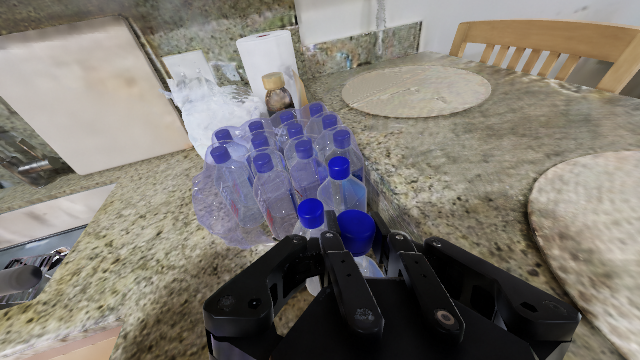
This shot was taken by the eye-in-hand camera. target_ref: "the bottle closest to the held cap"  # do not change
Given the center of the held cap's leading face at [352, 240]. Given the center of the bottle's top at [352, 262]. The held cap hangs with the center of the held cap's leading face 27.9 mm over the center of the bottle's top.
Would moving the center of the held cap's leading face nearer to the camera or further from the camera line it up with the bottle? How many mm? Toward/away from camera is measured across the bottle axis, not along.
3.3 mm nearer
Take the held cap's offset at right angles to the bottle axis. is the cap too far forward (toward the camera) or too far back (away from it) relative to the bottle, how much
too far back, 3.3 mm
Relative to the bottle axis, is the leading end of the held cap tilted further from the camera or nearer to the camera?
Nearer
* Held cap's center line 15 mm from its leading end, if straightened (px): [351, 228]
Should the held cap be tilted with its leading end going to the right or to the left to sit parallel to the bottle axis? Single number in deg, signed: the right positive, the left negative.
+10
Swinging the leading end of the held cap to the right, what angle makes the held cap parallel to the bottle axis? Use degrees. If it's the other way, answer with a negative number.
+10
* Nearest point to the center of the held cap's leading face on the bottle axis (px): [351, 244]
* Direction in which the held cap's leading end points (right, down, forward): [-0.04, 0.82, 0.57]
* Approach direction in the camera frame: [0.14, 0.74, 0.66]
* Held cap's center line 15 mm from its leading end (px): [354, 226]
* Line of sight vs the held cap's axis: 40°
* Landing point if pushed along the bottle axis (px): [353, 258]
